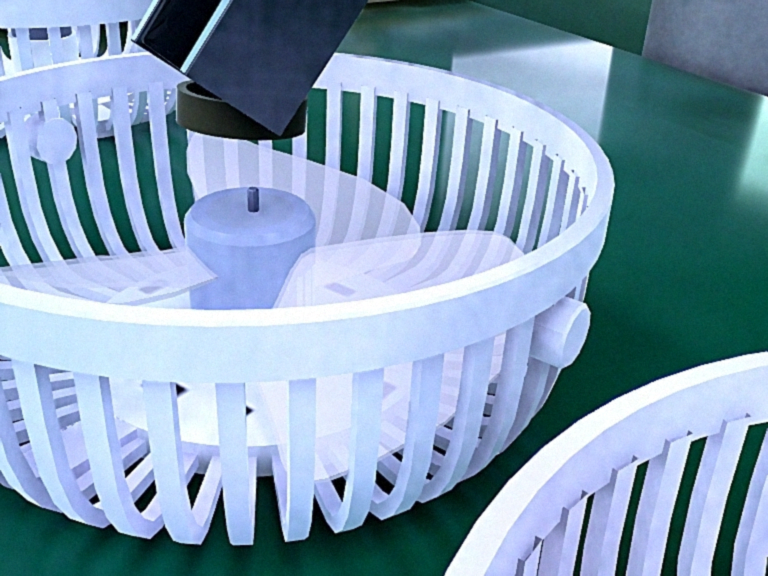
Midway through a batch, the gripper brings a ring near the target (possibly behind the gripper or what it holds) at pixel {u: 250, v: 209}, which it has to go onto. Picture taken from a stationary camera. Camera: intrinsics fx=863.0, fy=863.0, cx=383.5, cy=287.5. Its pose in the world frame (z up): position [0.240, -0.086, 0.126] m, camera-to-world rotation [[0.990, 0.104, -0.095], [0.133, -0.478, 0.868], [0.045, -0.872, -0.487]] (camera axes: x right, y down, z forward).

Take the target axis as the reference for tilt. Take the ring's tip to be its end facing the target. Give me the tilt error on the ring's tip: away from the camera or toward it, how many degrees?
Toward the camera, 5.9°
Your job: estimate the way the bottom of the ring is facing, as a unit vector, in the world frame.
[-0.05, -0.12, -0.99]
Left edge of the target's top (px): (186, 211)
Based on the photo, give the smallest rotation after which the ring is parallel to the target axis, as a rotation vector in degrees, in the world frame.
[7, -3, 0]
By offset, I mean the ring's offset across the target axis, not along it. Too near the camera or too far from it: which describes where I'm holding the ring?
Too far from it.
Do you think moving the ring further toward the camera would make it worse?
No
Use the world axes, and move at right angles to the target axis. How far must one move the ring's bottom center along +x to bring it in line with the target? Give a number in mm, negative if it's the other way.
1.8
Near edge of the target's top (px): (251, 237)
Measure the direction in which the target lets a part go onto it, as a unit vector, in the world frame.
[0.00, 0.00, -1.00]
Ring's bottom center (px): (241, 124)
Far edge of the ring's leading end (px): (240, 111)
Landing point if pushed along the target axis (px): (244, 206)
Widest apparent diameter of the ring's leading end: 129 px
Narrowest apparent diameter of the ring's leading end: 28 px
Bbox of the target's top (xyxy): [187, 185, 312, 237]
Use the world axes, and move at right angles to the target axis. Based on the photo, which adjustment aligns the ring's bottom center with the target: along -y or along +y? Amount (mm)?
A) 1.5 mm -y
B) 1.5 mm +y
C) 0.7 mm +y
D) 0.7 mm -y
A
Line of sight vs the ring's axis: 77.3°
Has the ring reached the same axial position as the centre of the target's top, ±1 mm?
No
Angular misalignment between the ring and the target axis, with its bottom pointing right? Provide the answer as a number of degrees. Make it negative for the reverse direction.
-4.6
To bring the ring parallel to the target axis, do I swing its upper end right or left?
Left
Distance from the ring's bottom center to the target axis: 2.3 mm
